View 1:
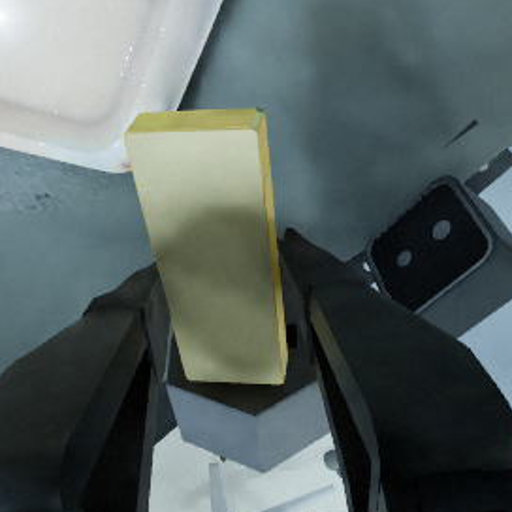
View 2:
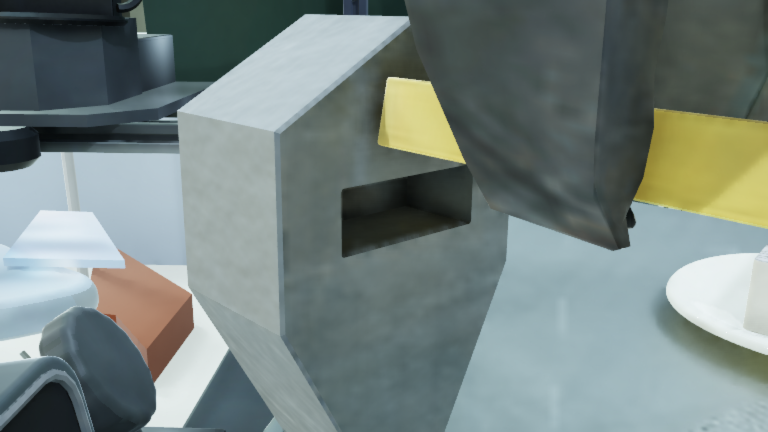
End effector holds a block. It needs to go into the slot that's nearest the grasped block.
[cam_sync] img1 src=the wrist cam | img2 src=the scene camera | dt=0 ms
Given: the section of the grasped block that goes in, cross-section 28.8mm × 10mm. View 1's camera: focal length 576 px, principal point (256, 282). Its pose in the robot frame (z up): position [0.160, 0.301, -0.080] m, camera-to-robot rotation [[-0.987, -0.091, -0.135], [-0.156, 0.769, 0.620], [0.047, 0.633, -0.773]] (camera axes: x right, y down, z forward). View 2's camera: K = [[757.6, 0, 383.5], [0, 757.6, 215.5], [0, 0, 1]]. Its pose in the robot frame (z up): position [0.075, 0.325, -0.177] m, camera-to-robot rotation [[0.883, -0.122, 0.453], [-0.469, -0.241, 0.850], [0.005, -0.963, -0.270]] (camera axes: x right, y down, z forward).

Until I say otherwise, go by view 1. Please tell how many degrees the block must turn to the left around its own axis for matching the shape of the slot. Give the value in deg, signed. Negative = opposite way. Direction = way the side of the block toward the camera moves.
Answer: -10.7
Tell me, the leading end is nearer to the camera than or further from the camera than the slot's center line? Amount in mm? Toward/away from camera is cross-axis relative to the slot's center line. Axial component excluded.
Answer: 13.8 mm nearer
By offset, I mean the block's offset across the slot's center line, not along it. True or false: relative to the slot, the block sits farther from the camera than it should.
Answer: False
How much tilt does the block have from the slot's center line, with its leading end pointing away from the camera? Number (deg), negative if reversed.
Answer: -0.5
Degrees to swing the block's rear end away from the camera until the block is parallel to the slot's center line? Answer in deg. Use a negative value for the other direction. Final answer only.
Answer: -0.5
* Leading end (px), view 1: (237, 370)
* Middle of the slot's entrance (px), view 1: (251, 340)
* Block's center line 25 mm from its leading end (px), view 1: (226, 306)
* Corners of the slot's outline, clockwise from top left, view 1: (205, 332), (296, 323), (299, 347), (204, 357)
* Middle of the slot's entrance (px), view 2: (411, 207)
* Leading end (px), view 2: (443, 119)
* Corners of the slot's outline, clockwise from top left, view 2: (341, 189), (473, 163), (470, 223), (341, 258)
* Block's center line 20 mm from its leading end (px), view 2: (547, 136)
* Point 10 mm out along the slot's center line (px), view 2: (457, 220)
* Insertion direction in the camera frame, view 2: [-0.68, -0.20, 0.71]
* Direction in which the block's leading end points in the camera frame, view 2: [-0.68, -0.21, 0.71]
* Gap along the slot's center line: 2.5 mm
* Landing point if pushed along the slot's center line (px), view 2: (432, 117)
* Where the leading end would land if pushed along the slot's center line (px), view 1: (238, 375)
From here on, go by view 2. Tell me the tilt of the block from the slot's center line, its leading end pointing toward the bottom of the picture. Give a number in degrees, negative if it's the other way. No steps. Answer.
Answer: -0.5
